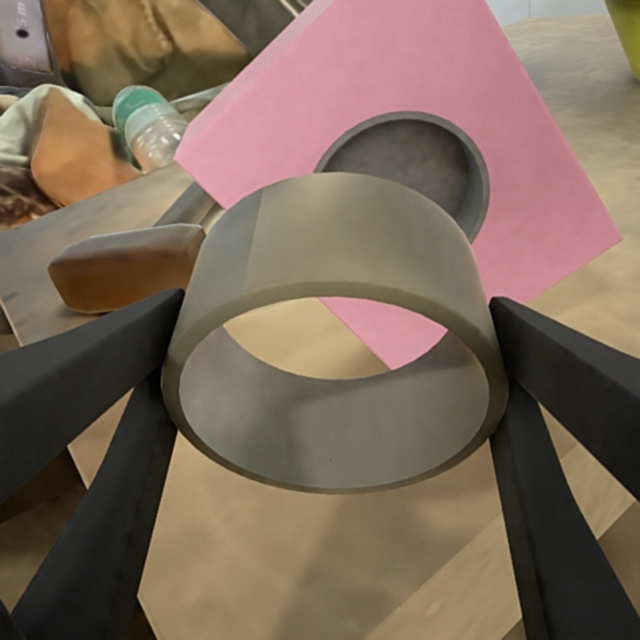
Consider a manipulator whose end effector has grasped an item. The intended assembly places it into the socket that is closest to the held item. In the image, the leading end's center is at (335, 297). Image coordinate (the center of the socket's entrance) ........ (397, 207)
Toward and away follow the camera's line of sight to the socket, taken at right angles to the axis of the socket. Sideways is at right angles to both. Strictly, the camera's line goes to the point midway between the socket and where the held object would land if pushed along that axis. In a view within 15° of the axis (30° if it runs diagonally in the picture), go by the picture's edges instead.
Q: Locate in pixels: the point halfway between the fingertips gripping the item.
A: (335, 321)
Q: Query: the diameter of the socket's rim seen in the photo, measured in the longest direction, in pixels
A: 177 px
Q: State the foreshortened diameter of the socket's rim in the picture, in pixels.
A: 156 px
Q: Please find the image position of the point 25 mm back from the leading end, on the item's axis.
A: (333, 396)
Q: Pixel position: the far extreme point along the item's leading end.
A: (376, 382)
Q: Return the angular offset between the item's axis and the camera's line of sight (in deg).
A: 42°
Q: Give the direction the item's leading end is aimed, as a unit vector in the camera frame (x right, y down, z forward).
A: [0.04, -0.69, 0.72]
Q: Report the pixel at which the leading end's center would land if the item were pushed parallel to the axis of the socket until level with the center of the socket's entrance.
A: (311, 166)
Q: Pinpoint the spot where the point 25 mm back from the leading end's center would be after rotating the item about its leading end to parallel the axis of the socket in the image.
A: (350, 377)
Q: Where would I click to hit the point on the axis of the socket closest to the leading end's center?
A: (467, 349)
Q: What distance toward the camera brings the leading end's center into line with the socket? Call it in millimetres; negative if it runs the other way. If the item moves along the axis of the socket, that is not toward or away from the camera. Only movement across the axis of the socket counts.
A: -24.2
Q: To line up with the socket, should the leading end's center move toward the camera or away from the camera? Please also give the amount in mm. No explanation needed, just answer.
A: Away, 24.2 mm
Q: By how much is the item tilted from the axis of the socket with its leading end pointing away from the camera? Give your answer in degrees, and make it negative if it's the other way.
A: -7
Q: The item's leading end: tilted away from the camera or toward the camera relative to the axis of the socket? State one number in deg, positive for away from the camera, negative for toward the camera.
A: -7
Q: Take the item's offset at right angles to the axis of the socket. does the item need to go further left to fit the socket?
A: no
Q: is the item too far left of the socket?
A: yes
